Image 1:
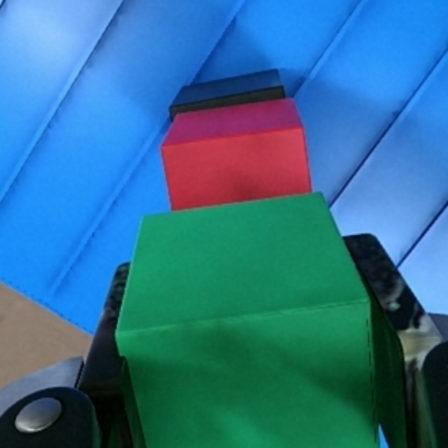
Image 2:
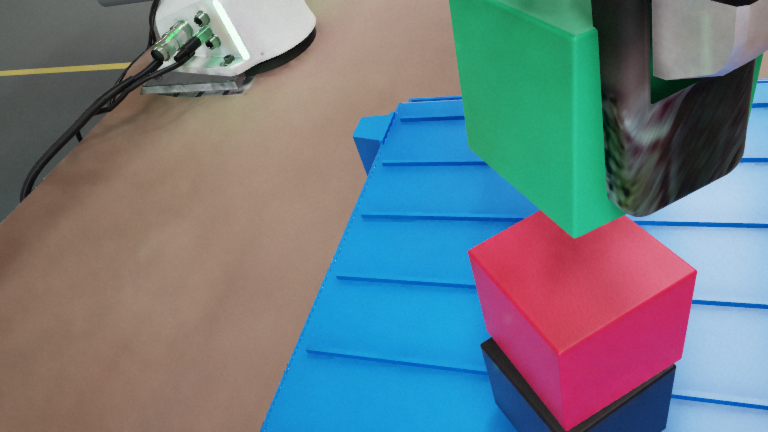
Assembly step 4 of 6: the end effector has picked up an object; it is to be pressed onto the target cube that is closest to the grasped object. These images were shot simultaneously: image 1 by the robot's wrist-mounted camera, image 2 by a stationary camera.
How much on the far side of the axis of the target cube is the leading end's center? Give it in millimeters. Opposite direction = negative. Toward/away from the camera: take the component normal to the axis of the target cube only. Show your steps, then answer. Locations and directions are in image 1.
Image 1: leading end at [242, 280], target cube at [241, 204]
Image 2: leading end at [592, 154], target cube at [573, 259]
Let g be the gap along the axis, d the offset away from image 1's camera, and s the offset to the right in image 1
s ≈ 0.8 mm
In image 1 it looks 15.3 mm out along the axis: 0.37 g + 0.93 d - 0.01 s = 15.3
In image 2 it looks 20.2 mm out along the axis: 0.64 g + 0.35 d + 0.69 s = 20.2
Solving: g = 27.7 mm, d = 5.4 mm
Answer: 5.4

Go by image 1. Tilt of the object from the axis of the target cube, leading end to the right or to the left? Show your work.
Leading end at [242, 280]
30 mm back along its center line: [254, 393]
If it were straight, that would be at [240, 380]
The difference has a component of 14.7 px to the right
At about 6.58 px/mm, that's 14.7 / 6.58 = 2.2 mm
Its back end leans asin(2.2 / 30) = 4° that way, so its leading end points to the left
Answer: left

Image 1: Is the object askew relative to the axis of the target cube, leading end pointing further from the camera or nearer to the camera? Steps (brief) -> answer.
If it were straight, the object would be seen about 29° from end-on
It's seen about 33° from end-on
Its back end leans 33 - 29 = 4° further from the camera, so its leading end points nearer to the camera
Answer: nearer

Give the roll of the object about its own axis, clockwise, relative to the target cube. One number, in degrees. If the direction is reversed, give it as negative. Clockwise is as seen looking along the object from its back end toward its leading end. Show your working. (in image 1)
Across its leading end, its midline runs from [156, 292] to [329, 269]
Matched to the target cube, that would run from [156, 294] to [328, 267]
So it's rolled about 1° clockwise
Answer: 1

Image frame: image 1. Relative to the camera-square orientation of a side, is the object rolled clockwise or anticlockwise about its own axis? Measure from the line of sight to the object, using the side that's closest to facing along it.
anticlockwise

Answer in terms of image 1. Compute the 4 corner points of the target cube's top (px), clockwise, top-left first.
[158, 145], [304, 125], [321, 260], [182, 278]

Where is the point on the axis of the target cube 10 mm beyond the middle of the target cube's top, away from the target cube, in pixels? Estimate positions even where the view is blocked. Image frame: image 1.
[240, 220]

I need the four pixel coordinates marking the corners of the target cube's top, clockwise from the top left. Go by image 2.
[465, 249], [585, 182], [700, 270], [558, 356]

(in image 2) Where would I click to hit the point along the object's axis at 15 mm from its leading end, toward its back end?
[594, 84]

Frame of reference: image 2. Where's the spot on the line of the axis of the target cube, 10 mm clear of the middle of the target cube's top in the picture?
[572, 229]

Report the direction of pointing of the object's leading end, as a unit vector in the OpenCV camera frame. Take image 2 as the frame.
[0.20, 0.76, 0.62]

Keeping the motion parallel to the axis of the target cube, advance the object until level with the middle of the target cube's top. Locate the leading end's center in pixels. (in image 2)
[593, 248]

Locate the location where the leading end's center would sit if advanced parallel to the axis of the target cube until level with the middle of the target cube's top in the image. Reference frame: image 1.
[244, 224]
